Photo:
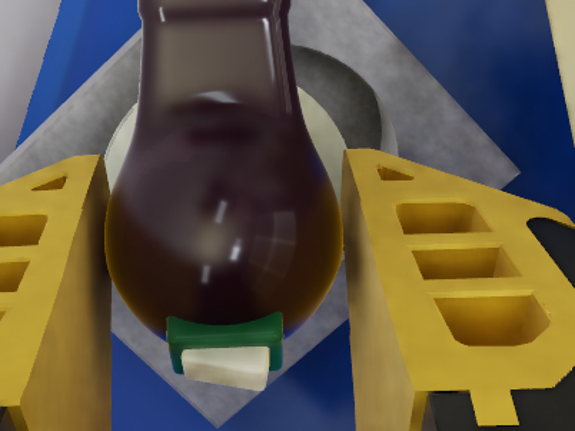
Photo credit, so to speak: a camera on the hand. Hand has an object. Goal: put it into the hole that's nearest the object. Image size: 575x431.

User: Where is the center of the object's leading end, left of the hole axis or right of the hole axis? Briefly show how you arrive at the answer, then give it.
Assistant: Leading end at [227, 192], hole at [273, 166]
Gap along the axis ≈ 6.4 mm
Pushed straight in, it lands at [227, 180]
Its miss has a component of 47.2 px left
Scale that way ≈ 5.01 px/mm
Offset = 47.2 / 5.01 = 9.4 mm
So: left
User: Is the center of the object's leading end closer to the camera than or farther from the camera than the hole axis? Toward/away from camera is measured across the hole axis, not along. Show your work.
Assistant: Leading end at [227, 192], hole at [273, 166]
Gap along the axis ≈ 6.4 mm
Pushed straight in, it lands at [227, 180]
Its miss has a component of 12.3 px farther from the camera
Scale that way ≈ 4.75 px/mm
Offset = 12.3 / 4.75 = 2.6 mm
So: farther
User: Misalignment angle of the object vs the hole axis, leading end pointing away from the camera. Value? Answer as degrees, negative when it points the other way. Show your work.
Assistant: Leading end at [227, 192]
50 mm back along its center line: [222, 249]
If it were straight, that would be at [225, 320]
The difference has a component of 67.6 px closer to the camera
At about 6.7 px/mm, that's 67.6 / 6.7 = 10.1 mm
Its back end leans asin(10.1 / 50) = 12° that way, so its leading end points farther from the camera
So: 12
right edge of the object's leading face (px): [354, 185]
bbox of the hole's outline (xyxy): [149, 43, 398, 280]
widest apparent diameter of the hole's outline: 249 px
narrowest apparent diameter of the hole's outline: 235 px
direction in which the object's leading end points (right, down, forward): [0.01, -0.04, 1.00]
